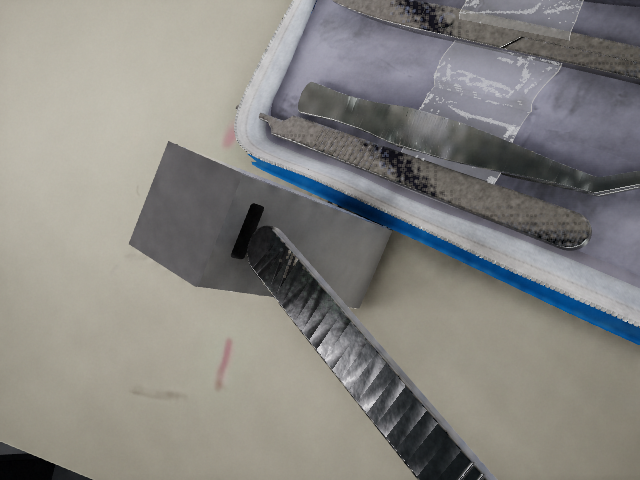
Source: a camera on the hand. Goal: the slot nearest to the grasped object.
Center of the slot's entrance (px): (247, 231)
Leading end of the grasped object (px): (254, 236)
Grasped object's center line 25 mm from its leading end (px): (319, 314)
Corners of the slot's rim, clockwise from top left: (251, 202), (265, 206), (243, 260), (229, 257)
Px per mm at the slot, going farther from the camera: 3.2
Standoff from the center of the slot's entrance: 2.2 mm
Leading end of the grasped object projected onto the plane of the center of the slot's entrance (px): (247, 232)
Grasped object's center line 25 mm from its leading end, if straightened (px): (348, 284)
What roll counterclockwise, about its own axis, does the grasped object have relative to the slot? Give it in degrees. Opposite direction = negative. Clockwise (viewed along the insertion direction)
3
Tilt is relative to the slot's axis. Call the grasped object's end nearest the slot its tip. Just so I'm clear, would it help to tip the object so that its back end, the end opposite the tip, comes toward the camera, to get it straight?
No
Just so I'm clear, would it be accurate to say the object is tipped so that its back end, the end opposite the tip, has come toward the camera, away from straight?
Yes
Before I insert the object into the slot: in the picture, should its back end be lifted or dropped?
Lifted
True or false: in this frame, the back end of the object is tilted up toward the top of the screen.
False
